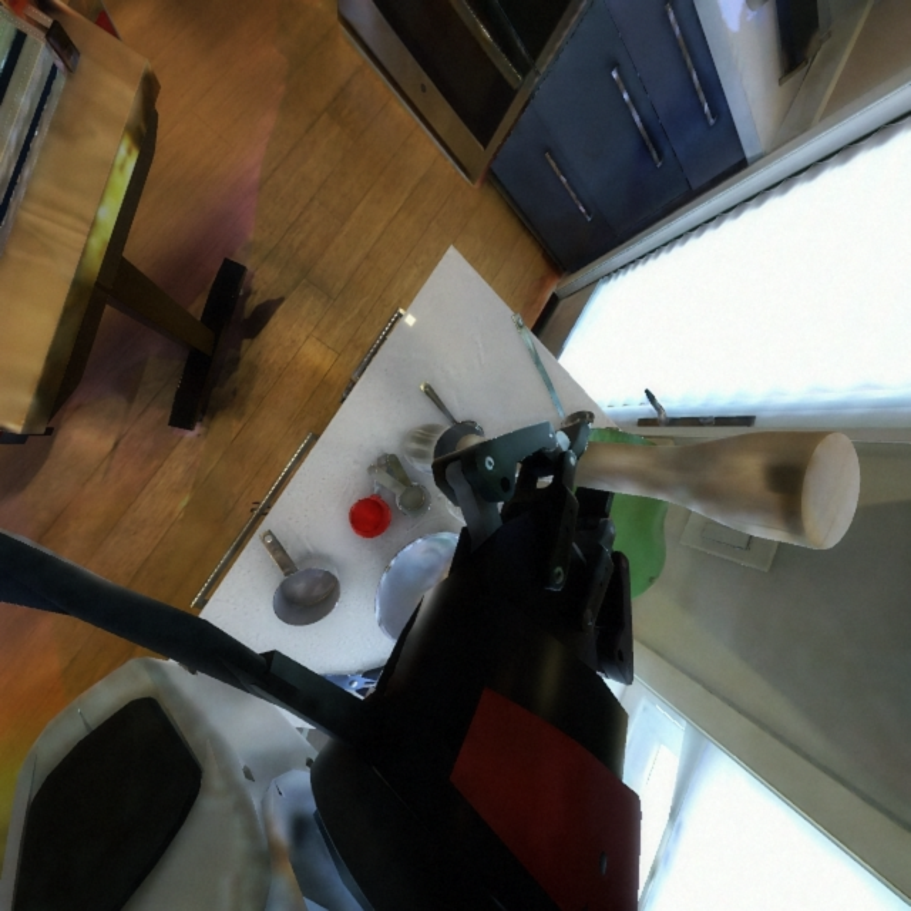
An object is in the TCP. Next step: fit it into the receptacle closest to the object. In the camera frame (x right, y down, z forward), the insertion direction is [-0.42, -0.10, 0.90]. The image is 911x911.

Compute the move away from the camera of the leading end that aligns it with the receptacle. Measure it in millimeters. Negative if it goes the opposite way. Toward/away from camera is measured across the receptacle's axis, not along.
-7.5
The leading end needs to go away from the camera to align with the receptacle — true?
No
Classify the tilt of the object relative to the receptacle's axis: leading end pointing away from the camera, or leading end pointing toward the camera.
Away
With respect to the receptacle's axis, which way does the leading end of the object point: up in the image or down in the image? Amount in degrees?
1° down
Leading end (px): (470, 451)
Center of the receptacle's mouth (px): (462, 455)
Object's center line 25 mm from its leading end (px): (478, 452)
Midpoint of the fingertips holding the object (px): (588, 453)
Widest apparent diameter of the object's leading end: 33 px
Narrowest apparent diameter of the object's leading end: 30 px
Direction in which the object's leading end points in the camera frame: [-0.34, -0.06, 0.94]
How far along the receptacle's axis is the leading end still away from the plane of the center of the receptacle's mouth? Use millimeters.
Hard to tell at this size: about 0 to 25 mm. A closer look would help.
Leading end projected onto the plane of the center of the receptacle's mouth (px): (469, 450)
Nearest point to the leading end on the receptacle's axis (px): (464, 455)
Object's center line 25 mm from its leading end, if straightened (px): (480, 452)
